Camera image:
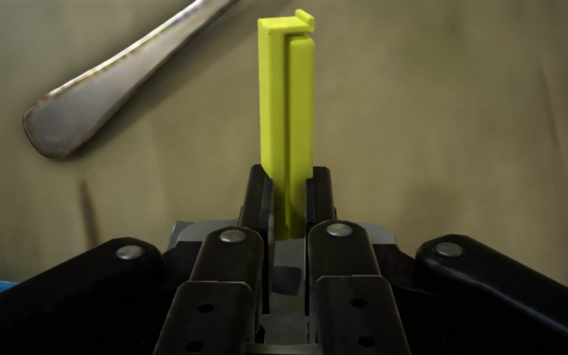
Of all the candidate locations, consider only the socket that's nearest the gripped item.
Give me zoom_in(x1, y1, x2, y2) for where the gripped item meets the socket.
zoom_in(170, 45, 480, 355)
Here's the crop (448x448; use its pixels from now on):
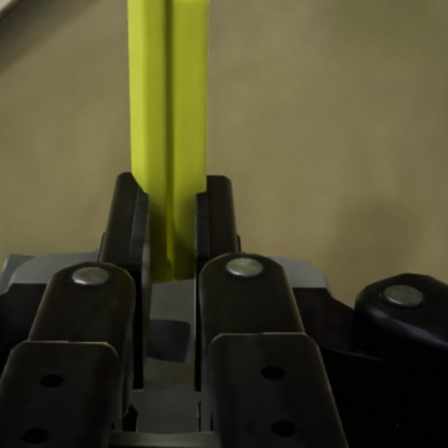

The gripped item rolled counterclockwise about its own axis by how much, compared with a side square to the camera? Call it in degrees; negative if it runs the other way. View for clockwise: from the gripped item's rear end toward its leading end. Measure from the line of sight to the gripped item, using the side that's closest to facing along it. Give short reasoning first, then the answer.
Across its leading end, its midline runs from [140, 275] to [194, 267]
Square to the camera, that would run from [139, 271] to [196, 271]
So it's rolled about 16° counterclockwise
=> 16

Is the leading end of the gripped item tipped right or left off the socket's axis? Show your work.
Leading end at [167, 271]
30 mm back along its center line: [166, 114]
If it were straight, that would be at [189, 115]
The difference has a component of 23.0 px left
At about 6.03 px/mm, that's 23.0 / 6.03 = 3.8 mm
Its rear end leans asin(3.8 / 30) = 7° that way, so its leading end points right
=> Right

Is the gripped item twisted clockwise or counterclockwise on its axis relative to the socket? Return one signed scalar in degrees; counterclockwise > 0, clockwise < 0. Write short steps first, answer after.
Across its leading end, its midline runs from [140, 275] to [194, 267]
Matched to the socket, that would run from [139, 271] to [196, 271]
So it's rolled about 17° counterclockwise
=> 17

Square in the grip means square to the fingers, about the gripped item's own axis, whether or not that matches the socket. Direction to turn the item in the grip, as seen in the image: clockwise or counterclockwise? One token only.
clockwise

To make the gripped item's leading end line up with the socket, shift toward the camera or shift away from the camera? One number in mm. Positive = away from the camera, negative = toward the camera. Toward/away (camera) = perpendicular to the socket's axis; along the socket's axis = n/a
-0.8
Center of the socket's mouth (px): [160, 338]
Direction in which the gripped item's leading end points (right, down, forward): [0.01, 0.91, 0.42]
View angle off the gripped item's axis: 60°
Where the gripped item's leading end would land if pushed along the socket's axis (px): [158, 336]
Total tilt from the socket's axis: 7°
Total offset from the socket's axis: 0.8 mm
